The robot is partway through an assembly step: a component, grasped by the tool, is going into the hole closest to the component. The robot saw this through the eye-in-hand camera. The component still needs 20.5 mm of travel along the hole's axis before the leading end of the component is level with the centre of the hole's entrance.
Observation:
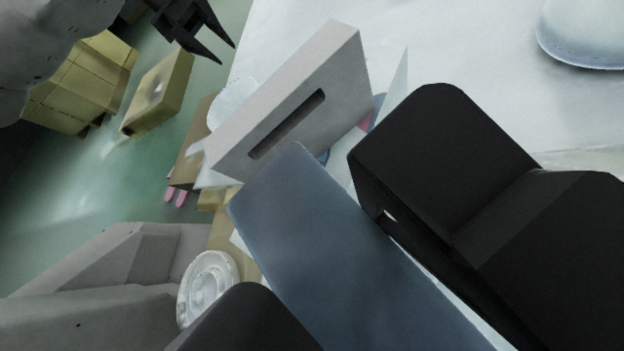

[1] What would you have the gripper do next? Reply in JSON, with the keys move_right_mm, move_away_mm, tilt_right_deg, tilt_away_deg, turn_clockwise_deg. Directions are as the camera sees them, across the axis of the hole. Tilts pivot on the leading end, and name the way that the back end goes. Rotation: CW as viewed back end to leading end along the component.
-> {"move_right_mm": 34.5, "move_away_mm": -6.9, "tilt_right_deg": -7, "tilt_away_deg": -11, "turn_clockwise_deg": -1}
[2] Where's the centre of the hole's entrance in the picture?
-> (286, 126)
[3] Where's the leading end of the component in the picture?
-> (259, 172)
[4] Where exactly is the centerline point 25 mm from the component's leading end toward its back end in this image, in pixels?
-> (279, 198)
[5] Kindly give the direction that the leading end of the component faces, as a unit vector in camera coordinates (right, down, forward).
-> [-0.62, -0.69, 0.36]
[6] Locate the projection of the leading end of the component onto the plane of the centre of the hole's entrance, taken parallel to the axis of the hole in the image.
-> (251, 154)
